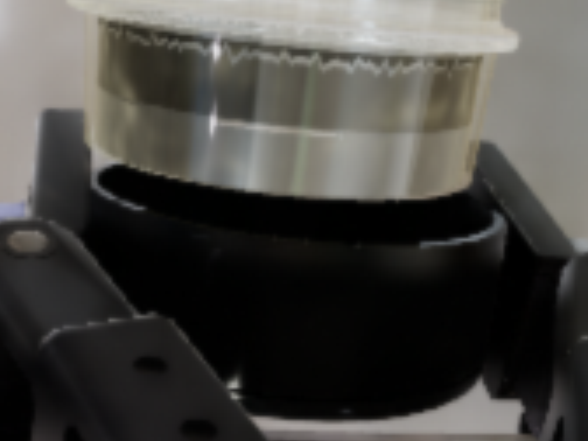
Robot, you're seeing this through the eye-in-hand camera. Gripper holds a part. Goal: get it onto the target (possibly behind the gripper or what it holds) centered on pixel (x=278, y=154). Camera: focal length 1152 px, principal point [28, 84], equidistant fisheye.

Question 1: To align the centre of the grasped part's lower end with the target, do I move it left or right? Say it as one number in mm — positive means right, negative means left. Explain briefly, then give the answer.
Leading end at [296, 193], target at [278, 154]
Gap along the axis ≈ 5.2 mm
Pushed straight on, it lands at [301, 153]
Its miss has a component of 22.5 px right
Scale that way ≈ 7.9 px/mm
Offset = 22.5 / 7.9 = 2.8 mm
Answer: -2.8
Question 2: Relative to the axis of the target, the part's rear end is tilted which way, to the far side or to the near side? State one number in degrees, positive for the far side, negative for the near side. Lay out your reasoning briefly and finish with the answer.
Leading end at [296, 193]
20 mm back along its center line: [278, 341]
If it were straight, that would be at [277, 340]
The difference has a component of 0.8 px to the near side
At about 2.48 px/mm, that's 0.8 / 2.48 = 0.3 mm
Its rear end leans asin(0.3 / 20) = 1° that way, so its leading end points to the far side
Answer: -1
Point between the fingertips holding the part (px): [264, 171]
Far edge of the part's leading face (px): [298, 159]
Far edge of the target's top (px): [283, 125]
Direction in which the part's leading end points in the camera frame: [0.07, -0.99, -0.12]
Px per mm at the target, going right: 8.0
